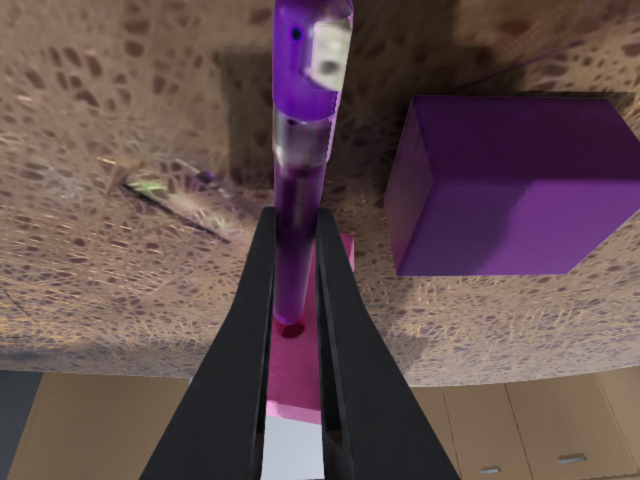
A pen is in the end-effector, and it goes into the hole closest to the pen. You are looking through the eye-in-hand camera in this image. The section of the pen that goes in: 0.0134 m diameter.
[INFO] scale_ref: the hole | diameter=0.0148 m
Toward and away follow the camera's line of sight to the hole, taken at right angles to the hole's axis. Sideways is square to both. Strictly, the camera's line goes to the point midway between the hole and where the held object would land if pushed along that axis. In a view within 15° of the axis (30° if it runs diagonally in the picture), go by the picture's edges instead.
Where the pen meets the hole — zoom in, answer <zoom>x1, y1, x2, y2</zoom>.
<zoom>250, 230, 360, 340</zoom>
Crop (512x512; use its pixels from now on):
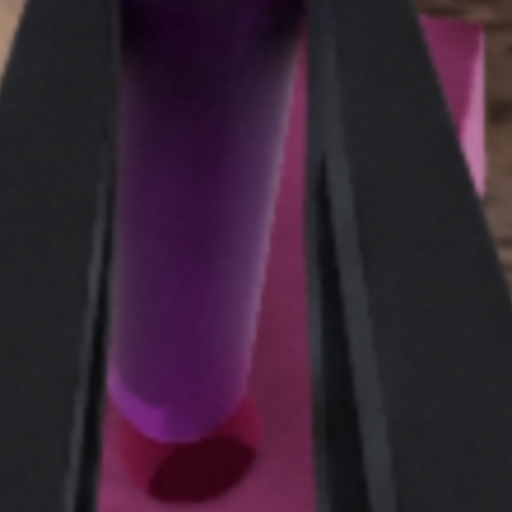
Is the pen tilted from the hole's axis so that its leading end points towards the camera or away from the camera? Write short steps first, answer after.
Leading end at [176, 388]
50 mm back along its center line: [199, 114]
If it were straight, that would be at [80, 110]
The difference has a component of 37.0 px towards the camera
At about 11.26 px/mm, that's 37.0 / 11.26 = 3.3 mm
Its back end leans asin(3.3 / 50) = 4° that way, so its leading end points away from the camera
Final answer: away
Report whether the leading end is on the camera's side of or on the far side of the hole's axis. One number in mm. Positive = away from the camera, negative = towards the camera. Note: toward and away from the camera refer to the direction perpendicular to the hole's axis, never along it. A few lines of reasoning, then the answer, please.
Leading end at [176, 388], hole at [188, 434]
Gap along the axis ≈ 11.4 mm
Pushed straight in, it lands at [192, 434]
Its miss has a component of 2.0 px towards the camera
Scale that way ≈ 9.16 px/mm
Offset = 2.0 / 9.16 = 0.2 mm
Final answer: -0.2
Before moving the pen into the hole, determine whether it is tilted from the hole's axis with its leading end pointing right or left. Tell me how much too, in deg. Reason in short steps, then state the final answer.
Leading end at [176, 388]
50 mm back along its center line: [199, 114]
If it were straight, that would be at [80, 110]
The difference has a component of 111.3 px right
At about 13.61 px/mm, that's 111.3 / 13.61 = 8.2 mm
Its back end leans asin(8.2 / 50) = 9° that way, so its leading end points left
Final answer: left, 9°
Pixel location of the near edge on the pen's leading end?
[195, 444]
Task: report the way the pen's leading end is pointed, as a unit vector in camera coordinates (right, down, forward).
[-0.10, 0.56, 0.82]
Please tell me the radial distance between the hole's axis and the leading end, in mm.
0.4 mm
